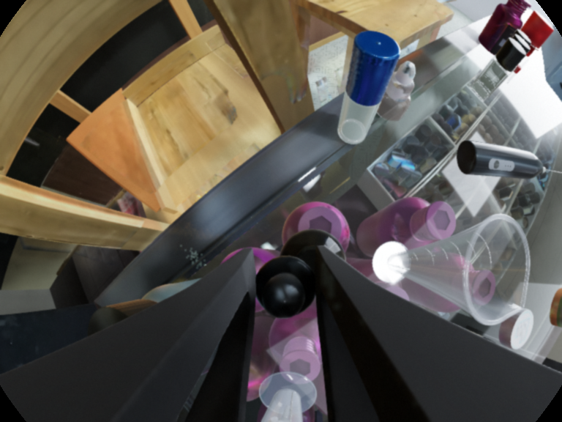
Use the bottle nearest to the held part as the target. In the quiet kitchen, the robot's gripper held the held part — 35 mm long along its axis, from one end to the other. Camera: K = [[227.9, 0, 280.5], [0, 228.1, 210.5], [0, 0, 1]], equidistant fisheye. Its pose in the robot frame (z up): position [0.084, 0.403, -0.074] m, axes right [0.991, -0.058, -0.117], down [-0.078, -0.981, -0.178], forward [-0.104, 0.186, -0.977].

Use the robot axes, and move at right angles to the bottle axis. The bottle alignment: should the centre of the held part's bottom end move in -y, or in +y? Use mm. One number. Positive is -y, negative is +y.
-6.0
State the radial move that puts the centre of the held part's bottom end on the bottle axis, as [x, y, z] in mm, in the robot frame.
[11.2, 6.0, 0.0]
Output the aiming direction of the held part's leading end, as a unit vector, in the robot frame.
[-0.07, 0.01, -1.00]
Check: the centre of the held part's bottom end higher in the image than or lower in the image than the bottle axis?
lower
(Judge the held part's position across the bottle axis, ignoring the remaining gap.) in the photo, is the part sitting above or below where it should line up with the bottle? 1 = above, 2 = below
2
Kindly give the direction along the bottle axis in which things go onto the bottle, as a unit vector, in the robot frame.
[0.00, 0.00, -1.00]
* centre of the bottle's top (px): (313, 265)
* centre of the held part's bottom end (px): (286, 282)
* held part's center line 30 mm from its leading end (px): (283, 298)
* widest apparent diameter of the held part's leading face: 55 px
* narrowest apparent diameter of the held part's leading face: 54 px
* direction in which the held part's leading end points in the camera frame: [0.05, 0.17, 0.98]
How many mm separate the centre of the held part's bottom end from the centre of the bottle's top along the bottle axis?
Hard to tell from nearly end-on: roughly 0 to 8 mm. A side view would help.
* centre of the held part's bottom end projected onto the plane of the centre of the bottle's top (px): (287, 281)
